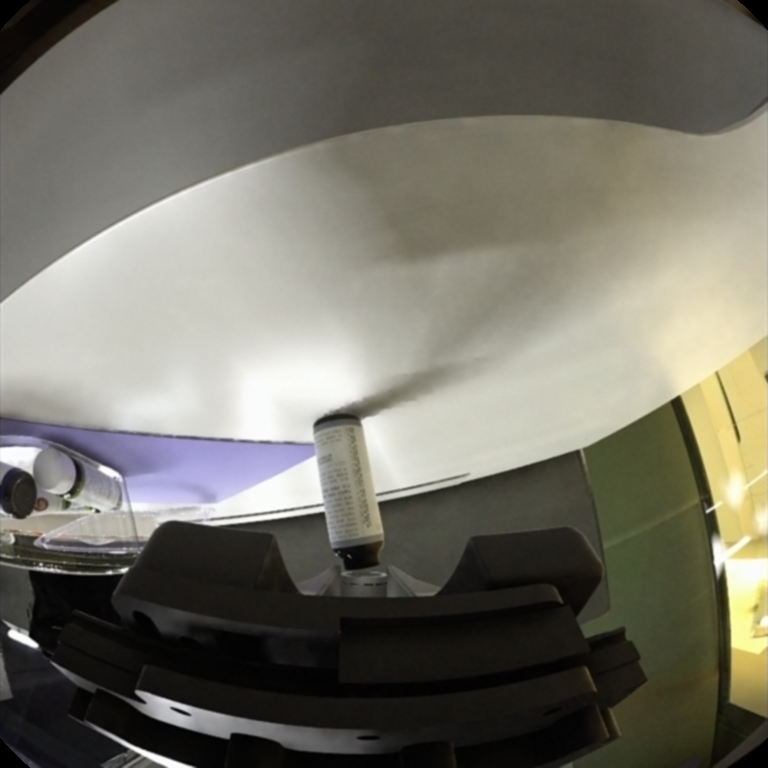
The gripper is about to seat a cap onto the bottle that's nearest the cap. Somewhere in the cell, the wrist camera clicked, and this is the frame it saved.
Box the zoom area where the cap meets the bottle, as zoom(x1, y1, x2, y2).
zoom(330, 530, 430, 630)
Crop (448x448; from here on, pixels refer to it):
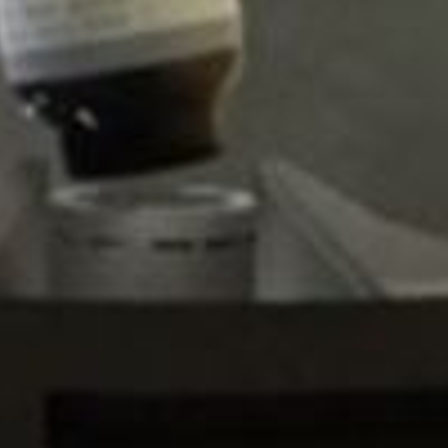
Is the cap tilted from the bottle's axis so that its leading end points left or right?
right
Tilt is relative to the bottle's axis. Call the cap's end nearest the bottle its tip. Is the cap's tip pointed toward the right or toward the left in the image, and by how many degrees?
Toward the right, 12°
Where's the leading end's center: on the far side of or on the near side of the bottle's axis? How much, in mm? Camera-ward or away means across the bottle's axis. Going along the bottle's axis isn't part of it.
Unclear from this view: somewhere between 5 mm to the near side and 13 mm to the far side. I'd look again from closer, or from another side.
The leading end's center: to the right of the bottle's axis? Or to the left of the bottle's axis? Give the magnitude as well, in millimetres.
0 mm
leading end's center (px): (152, 198)
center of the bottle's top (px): (146, 165)
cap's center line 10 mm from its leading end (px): (151, 293)
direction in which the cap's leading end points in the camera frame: [0.01, -0.92, 0.39]
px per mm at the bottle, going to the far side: 1.0
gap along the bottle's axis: 4 mm
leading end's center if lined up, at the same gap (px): (153, 198)
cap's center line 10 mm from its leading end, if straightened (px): (171, 291)
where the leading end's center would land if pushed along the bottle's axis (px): (145, 165)
